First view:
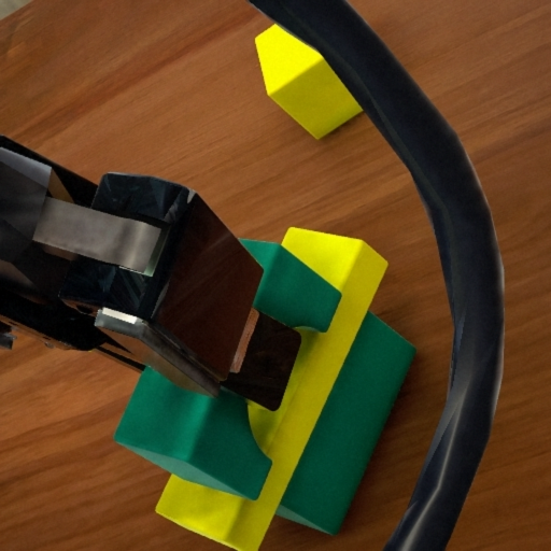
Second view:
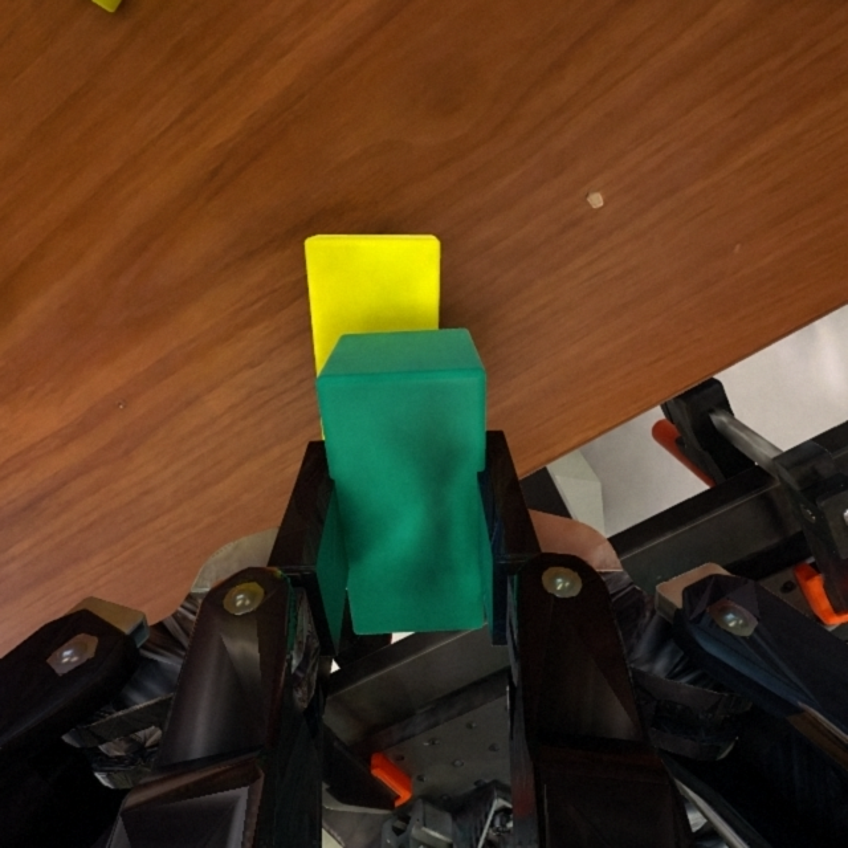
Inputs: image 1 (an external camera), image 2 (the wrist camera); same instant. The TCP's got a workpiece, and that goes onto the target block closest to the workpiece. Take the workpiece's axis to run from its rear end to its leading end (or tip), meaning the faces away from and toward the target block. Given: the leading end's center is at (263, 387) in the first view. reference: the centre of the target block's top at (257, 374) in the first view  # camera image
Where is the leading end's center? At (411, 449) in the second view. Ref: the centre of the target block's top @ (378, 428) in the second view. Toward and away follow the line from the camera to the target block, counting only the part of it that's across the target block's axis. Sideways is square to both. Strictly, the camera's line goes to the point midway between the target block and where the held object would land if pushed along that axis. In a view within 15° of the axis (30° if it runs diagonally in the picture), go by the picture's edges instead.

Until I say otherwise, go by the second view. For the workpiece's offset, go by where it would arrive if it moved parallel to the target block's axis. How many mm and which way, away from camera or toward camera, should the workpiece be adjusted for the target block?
3 mm toward the camera.
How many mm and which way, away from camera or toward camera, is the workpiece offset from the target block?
3 mm away from the camera.
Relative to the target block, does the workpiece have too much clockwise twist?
No.
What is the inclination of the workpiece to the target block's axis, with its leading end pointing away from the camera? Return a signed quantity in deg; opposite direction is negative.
0
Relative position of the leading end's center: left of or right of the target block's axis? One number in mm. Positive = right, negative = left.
9
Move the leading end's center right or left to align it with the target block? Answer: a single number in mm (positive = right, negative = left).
-9
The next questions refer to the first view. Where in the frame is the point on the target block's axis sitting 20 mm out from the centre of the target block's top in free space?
(212, 344)
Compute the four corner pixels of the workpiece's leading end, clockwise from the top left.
(268, 282), (345, 293), (258, 503), (183, 480)
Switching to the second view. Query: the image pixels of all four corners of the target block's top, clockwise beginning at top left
(301, 237), (442, 238), (434, 566), (332, 567)
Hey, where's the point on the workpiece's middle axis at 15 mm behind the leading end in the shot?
(411, 481)
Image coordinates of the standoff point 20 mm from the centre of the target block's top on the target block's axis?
(372, 469)
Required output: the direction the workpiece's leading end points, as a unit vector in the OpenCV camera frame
[-0.02, -0.42, 0.91]
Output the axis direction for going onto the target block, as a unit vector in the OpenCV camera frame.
[-0.02, -0.43, 0.90]
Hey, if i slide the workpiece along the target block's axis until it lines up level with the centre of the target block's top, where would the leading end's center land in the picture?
(411, 441)
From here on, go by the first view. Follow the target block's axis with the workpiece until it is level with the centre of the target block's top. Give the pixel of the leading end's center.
(272, 393)
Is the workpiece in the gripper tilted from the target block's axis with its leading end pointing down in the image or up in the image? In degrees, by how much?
0°
